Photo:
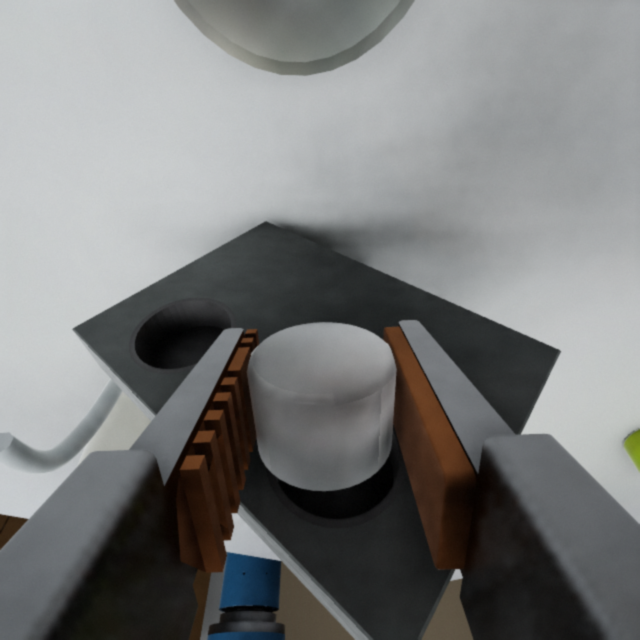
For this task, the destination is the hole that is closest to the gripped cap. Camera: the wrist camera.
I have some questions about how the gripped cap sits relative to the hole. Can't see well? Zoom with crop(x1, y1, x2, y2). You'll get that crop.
crop(180, 230, 470, 520)
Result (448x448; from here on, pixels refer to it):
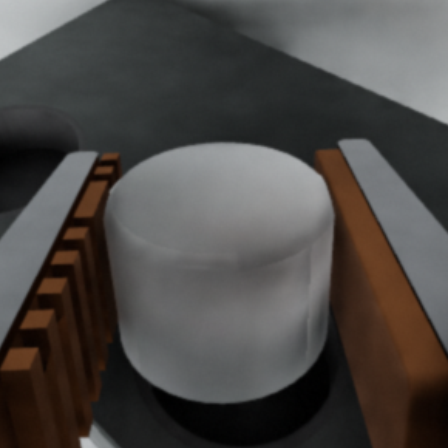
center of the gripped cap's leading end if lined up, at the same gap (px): [239, 310]
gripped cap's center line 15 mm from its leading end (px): [219, 215]
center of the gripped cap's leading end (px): [223, 315]
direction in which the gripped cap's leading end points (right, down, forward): [0.04, 0.90, 0.43]
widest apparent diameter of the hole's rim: 197 px
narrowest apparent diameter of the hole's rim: 189 px
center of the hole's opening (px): [240, 339]
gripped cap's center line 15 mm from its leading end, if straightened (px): [219, 247]
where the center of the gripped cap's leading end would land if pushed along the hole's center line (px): [224, 343]
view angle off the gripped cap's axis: 47°
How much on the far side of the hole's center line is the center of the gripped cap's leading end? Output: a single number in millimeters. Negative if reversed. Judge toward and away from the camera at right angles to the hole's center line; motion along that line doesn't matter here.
-0.6
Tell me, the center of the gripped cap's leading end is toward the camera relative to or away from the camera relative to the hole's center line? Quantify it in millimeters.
toward, 0.6 mm
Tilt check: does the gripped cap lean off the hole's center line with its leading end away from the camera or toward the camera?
toward
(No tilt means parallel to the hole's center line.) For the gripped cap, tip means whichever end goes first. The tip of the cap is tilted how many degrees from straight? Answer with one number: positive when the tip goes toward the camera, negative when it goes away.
+19°
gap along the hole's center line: 8.1 mm
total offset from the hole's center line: 2.2 mm
